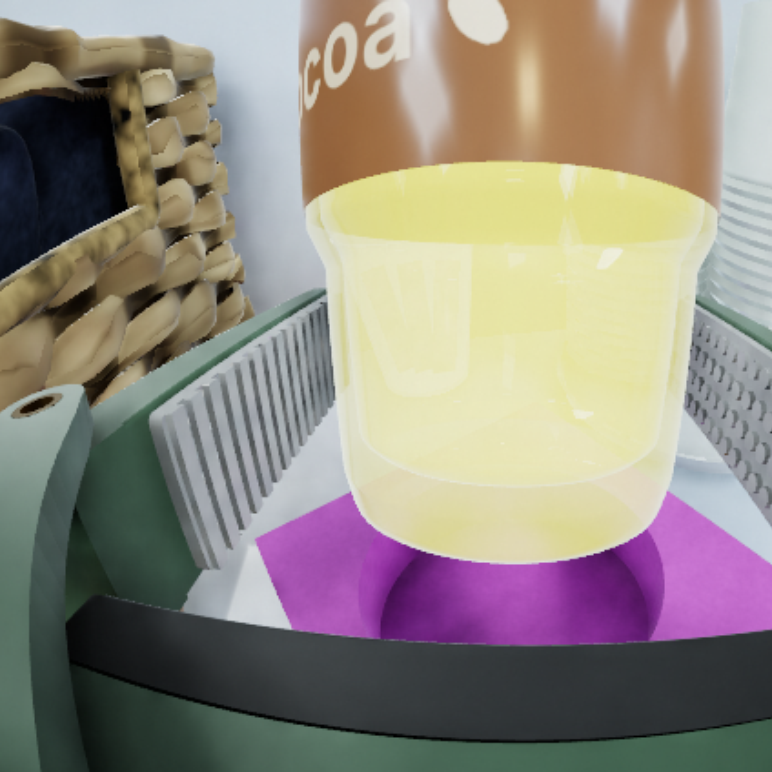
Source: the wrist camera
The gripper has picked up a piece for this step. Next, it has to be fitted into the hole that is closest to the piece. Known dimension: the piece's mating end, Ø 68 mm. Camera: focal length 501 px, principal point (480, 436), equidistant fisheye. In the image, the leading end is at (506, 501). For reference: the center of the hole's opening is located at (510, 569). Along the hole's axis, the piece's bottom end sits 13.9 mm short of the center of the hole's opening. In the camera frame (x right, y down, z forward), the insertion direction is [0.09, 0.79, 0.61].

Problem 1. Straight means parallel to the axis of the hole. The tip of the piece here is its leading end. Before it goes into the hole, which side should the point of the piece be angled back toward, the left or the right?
It should be angled back toward the right.
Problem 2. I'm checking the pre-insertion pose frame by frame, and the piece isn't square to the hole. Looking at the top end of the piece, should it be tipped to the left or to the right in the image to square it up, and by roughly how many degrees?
To the left, about 5°
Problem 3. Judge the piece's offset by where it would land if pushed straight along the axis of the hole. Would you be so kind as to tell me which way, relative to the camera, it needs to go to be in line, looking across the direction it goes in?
Toward the camera
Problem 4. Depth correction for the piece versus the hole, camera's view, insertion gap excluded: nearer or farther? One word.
nearer
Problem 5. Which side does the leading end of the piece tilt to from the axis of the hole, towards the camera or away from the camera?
towards
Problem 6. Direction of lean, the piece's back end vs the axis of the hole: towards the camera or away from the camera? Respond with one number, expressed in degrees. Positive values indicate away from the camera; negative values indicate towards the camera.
23
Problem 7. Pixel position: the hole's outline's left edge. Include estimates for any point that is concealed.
(359, 577)
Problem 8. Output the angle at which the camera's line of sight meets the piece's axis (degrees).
68°
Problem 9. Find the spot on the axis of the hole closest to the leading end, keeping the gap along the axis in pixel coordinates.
(506, 528)
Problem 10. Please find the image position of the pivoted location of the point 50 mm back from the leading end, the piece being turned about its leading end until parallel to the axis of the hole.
(488, 272)
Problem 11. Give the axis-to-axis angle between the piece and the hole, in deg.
24°
